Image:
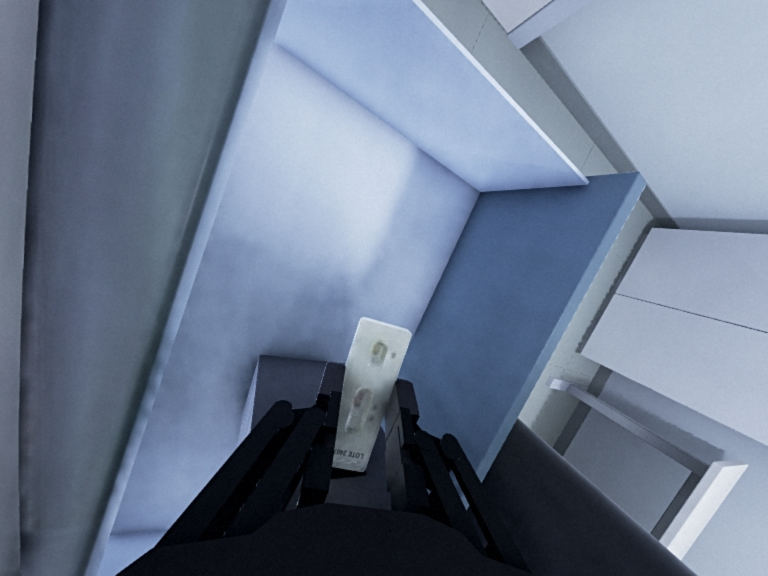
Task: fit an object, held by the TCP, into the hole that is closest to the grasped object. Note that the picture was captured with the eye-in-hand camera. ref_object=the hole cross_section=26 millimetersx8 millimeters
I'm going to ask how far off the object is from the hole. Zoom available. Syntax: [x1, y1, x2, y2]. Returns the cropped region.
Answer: [220, 306, 490, 576]
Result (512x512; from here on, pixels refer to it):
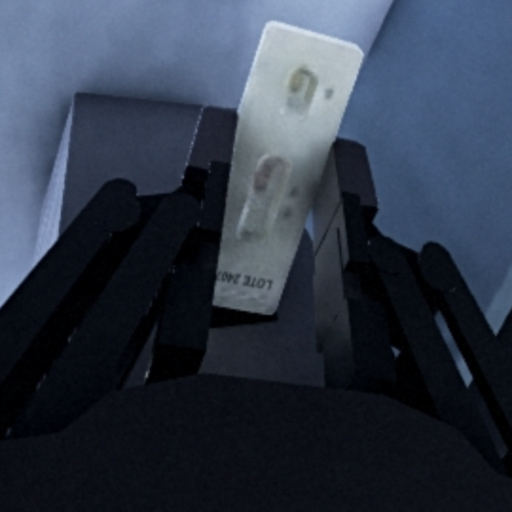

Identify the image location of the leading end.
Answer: [228, 300]

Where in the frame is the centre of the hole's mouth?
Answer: [226, 310]

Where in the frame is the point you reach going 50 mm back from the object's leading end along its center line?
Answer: [291, 109]

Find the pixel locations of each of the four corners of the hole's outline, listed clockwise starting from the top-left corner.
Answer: [170, 299], [269, 291], [279, 320], [174, 332]

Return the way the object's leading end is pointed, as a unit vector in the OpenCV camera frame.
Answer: [-0.31, 0.95, 0.10]

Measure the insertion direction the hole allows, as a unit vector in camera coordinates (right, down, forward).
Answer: [-0.33, 0.93, 0.16]

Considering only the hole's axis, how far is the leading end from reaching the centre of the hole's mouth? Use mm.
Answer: 3 mm

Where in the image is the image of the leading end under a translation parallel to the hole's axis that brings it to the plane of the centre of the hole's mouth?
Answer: [224, 309]

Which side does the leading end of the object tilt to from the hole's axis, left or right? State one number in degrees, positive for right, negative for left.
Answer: +2

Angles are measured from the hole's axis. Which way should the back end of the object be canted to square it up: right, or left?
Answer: It should be canted right.

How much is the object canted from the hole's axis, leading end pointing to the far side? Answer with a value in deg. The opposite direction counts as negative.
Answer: -4

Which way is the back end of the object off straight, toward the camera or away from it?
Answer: Away from the camera, by 4°.

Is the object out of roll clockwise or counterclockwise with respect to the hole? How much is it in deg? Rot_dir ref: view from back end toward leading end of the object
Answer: clockwise, 17°

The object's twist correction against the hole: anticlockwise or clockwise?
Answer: The twist correction is anticlockwise.

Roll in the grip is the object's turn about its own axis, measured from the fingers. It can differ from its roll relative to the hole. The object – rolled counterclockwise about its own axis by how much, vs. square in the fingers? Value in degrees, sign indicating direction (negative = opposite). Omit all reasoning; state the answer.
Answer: 0
